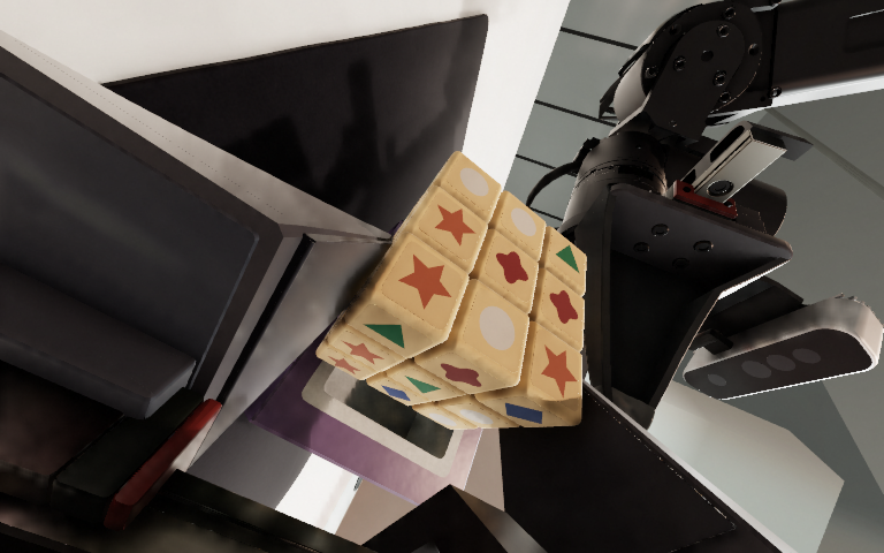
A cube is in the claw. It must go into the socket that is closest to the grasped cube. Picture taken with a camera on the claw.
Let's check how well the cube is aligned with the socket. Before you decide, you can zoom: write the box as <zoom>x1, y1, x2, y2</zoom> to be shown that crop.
<zoom>190, 143, 600, 553</zoom>
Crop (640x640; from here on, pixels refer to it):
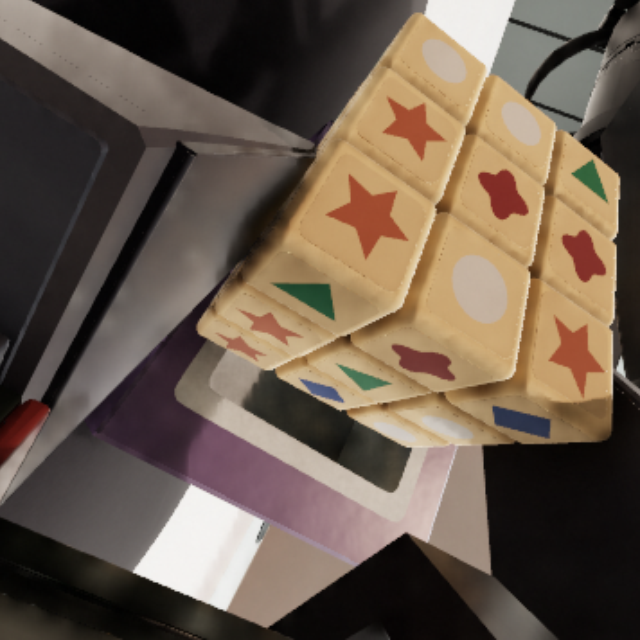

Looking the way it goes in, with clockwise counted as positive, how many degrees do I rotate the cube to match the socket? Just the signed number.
+2

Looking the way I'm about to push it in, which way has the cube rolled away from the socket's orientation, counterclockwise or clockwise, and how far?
Counterclockwise, 2°.

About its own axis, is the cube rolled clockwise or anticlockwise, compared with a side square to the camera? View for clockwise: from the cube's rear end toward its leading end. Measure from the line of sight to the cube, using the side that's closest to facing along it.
anticlockwise

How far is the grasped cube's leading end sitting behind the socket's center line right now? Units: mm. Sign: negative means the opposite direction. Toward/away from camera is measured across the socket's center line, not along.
-4.8

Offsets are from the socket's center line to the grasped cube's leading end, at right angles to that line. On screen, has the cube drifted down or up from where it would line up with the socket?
Up

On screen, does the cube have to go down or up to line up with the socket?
Down

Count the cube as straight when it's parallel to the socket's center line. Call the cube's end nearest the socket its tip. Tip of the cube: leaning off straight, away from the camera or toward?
Away

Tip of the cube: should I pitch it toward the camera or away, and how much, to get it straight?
Toward, 4°

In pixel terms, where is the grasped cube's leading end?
(354, 289)

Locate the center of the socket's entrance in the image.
(360, 337)

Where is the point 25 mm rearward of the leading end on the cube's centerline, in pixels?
(402, 258)

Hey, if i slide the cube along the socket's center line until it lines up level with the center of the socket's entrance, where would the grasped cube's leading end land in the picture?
(339, 293)

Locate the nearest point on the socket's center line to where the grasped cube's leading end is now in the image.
(376, 335)

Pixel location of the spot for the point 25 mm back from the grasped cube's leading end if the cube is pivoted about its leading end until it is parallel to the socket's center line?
(411, 275)

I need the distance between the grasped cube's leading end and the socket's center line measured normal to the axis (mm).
13.6
